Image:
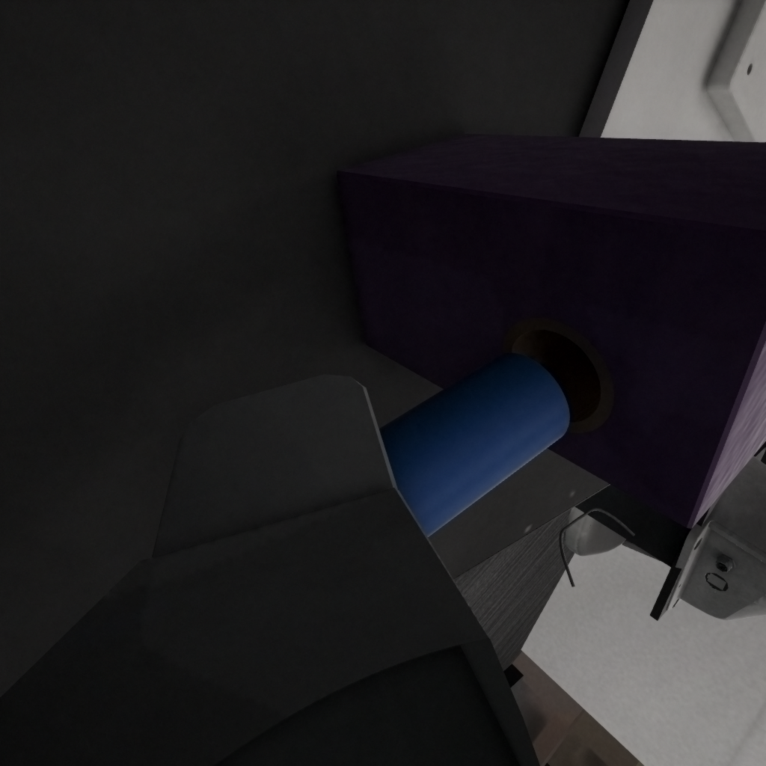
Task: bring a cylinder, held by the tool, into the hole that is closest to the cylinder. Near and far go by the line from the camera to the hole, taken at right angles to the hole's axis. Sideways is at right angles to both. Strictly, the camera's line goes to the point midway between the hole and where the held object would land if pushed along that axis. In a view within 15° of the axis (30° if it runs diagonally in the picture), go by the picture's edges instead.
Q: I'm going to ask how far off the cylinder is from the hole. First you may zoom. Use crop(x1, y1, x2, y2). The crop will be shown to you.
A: crop(280, 210, 680, 610)
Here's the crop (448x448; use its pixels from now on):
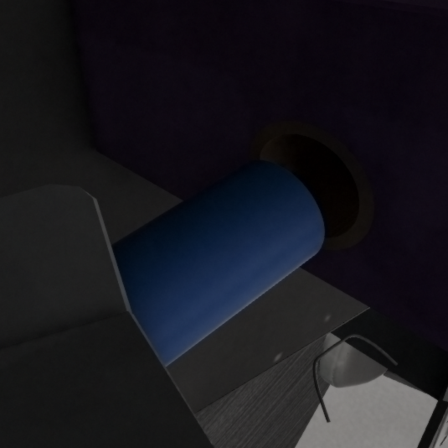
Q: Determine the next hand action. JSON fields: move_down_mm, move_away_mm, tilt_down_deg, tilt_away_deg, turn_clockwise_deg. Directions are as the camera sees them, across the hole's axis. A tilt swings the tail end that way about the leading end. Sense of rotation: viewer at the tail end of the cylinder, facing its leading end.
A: {"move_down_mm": -0.4, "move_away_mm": 2.6, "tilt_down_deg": 1, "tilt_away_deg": -5, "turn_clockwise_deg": 0}
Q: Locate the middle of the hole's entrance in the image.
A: (304, 186)
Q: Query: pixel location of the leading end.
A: (280, 206)
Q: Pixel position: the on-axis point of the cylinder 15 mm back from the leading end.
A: (197, 263)
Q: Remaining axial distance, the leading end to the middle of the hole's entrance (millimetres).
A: 8.1 mm
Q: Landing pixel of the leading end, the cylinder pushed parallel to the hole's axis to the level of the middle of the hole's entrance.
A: (317, 181)
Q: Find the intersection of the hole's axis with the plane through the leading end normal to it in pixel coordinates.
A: (268, 211)
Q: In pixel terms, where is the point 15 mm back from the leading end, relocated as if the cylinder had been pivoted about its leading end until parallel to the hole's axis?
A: (202, 261)
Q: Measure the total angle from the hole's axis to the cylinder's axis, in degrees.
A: 5.0 degrees
